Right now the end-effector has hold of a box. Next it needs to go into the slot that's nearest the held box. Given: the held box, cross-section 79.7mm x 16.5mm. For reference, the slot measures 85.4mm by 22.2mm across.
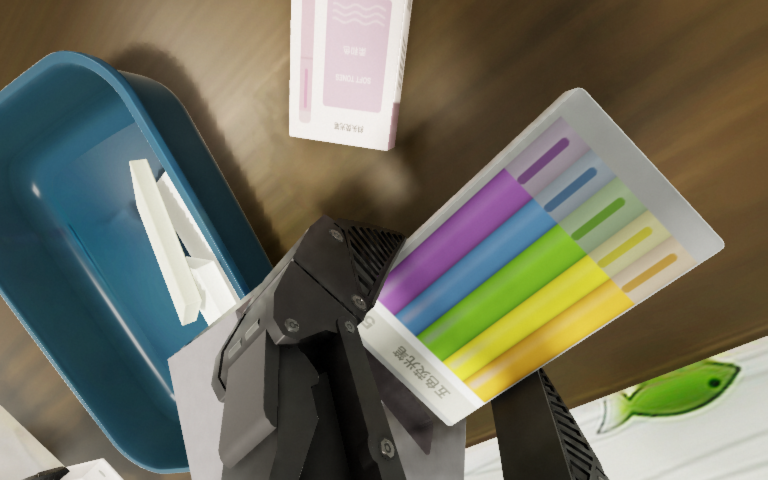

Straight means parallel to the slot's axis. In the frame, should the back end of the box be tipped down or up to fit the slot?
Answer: down
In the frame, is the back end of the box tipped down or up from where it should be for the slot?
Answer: up
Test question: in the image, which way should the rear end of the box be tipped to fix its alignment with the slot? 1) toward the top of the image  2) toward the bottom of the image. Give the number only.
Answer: 2
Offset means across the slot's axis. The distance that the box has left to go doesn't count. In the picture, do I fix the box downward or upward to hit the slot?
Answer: Fix it downward in the picture.
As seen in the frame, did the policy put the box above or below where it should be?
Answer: Above
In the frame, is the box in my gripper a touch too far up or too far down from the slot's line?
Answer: up
